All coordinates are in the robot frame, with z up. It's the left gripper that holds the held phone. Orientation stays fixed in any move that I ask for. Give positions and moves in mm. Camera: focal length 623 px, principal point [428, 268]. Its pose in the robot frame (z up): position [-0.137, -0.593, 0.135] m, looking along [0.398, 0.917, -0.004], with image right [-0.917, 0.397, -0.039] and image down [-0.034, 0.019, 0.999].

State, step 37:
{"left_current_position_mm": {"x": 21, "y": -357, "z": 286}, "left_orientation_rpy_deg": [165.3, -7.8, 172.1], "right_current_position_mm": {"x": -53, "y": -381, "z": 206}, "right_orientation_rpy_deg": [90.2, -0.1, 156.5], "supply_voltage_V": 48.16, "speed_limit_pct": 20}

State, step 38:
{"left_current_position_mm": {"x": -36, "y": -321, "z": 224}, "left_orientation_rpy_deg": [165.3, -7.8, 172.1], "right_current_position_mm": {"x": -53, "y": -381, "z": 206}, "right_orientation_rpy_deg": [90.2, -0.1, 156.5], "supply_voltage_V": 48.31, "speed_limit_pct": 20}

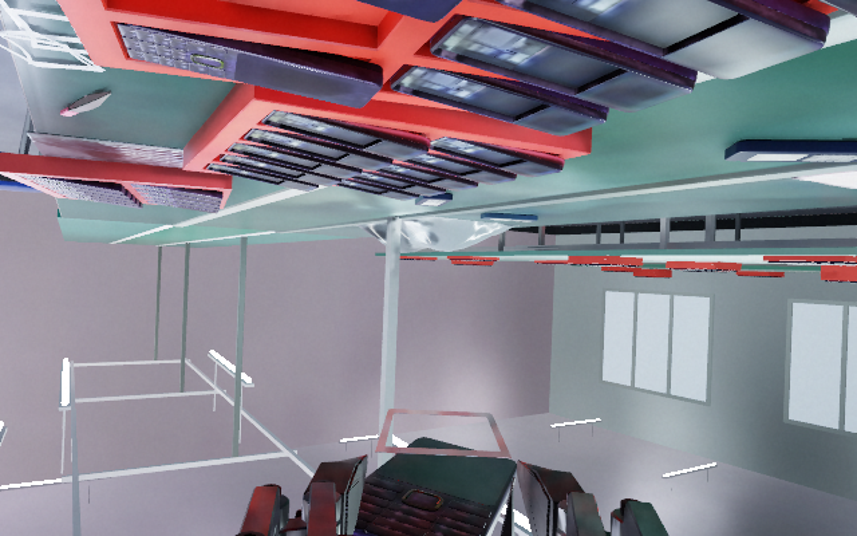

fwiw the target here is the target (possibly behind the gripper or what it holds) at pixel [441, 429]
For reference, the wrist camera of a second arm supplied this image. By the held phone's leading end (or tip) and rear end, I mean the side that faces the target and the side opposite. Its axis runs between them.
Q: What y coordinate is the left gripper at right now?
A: -321 mm
